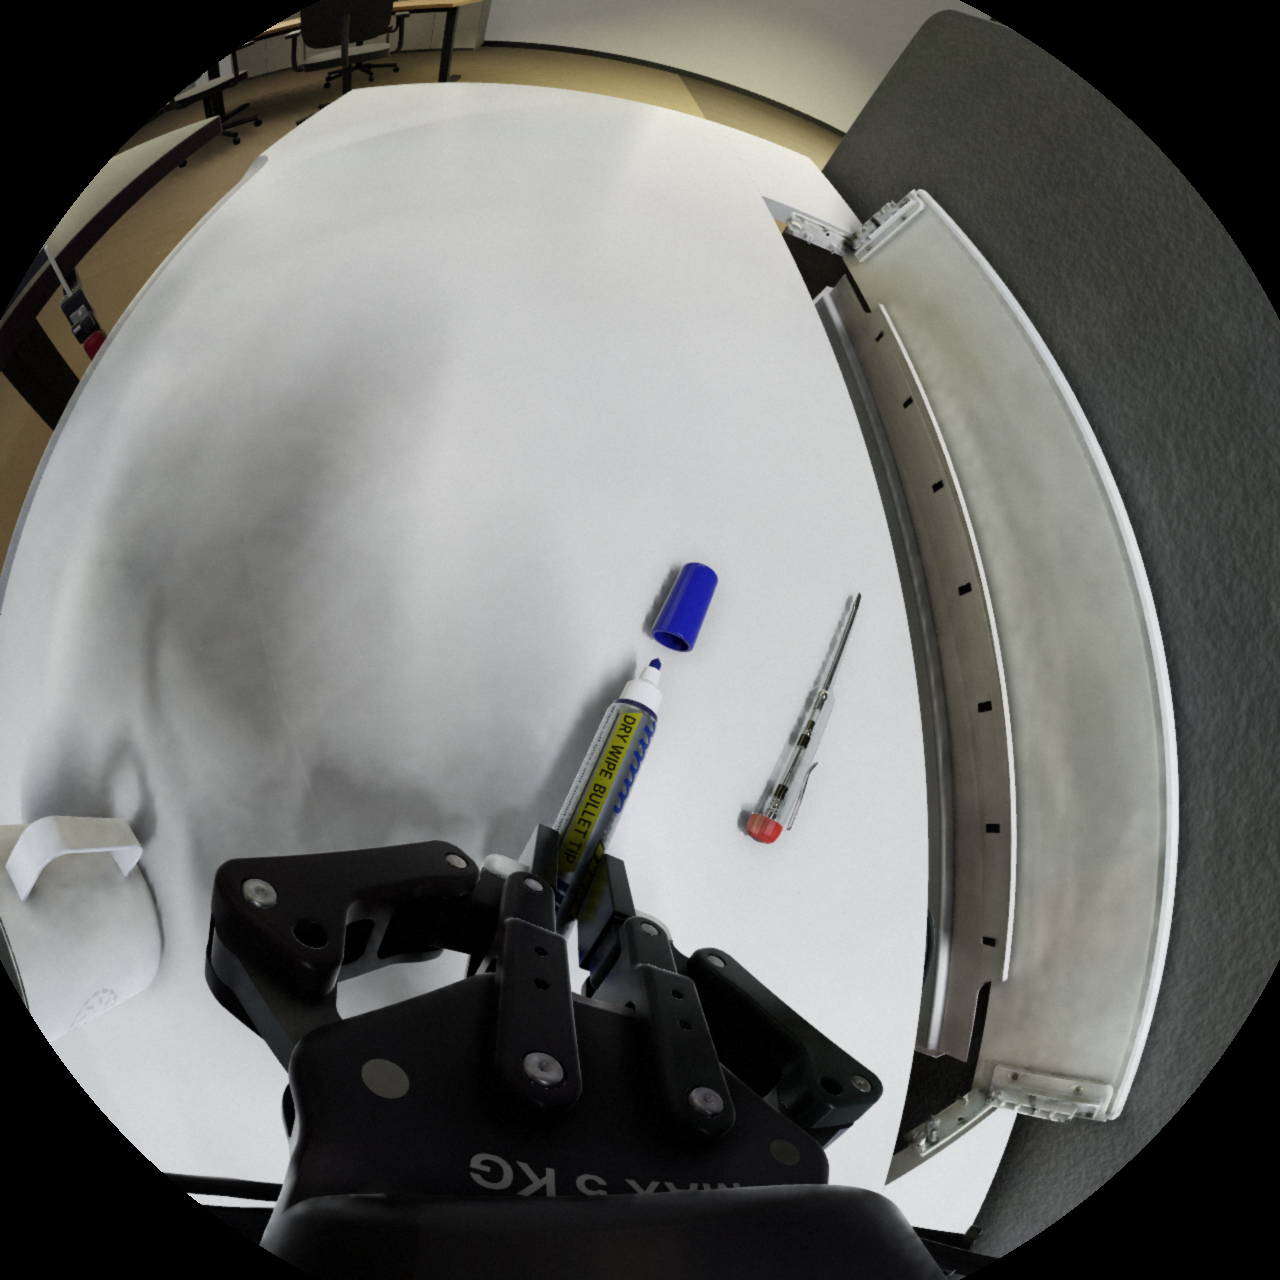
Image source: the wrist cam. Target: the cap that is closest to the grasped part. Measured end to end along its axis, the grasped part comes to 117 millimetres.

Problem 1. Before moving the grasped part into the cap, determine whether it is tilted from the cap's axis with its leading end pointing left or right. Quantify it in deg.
1° left
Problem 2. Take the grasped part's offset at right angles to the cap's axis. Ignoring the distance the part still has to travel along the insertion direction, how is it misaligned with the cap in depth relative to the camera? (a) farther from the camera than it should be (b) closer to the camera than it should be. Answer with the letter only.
b
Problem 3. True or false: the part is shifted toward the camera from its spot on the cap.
True
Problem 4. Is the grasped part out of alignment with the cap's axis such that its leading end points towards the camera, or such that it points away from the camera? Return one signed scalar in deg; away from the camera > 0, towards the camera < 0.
12
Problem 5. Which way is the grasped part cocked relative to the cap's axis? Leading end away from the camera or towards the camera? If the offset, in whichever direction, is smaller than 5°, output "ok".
away
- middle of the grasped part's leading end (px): [658, 657]
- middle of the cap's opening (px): [671, 641]
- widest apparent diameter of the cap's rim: 37 px
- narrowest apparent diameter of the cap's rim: 13 px
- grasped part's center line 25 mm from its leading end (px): [635, 711]
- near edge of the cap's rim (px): [674, 634]
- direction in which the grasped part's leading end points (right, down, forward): [0.36, -0.77, 0.53]
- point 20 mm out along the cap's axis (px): [653, 683]
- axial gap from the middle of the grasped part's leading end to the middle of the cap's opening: 12.2 mm
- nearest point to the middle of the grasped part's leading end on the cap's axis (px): [660, 666]
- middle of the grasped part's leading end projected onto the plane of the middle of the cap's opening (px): [670, 630]
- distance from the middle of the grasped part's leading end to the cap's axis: 10.1 mm
